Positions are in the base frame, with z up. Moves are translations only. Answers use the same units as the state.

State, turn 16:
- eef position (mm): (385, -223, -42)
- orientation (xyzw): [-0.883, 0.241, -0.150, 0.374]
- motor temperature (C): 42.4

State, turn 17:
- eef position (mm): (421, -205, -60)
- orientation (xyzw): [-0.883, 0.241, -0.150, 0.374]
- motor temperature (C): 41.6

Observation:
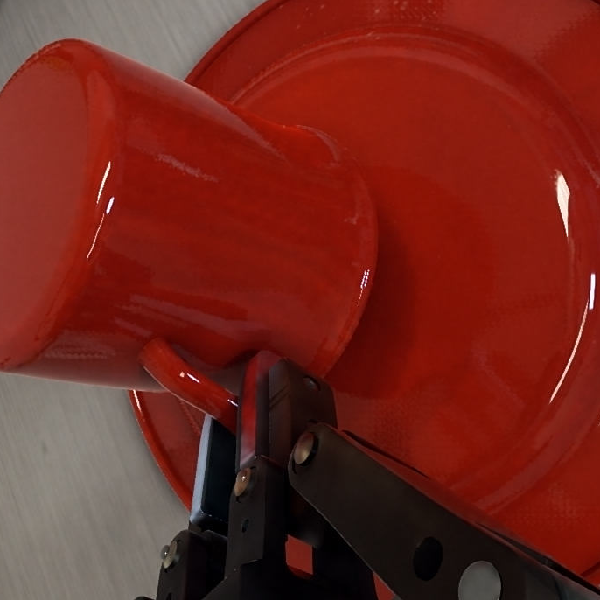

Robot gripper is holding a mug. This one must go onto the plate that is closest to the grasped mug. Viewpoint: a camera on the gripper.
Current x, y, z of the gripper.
(421, -205, -60)
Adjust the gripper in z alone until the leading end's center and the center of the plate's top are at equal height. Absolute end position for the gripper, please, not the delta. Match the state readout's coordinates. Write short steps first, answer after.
Now at (421, -205, -60)
Move by (0, 0, -36)
x: 421 + 0 = 421
y: -205 + 0 = -205
z: -60 - 36 = -96
=> (421, -205, -96)
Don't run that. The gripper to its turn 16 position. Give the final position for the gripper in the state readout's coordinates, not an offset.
(385, -223, -42)
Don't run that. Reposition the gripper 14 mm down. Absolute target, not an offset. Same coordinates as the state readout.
(421, -205, -74)
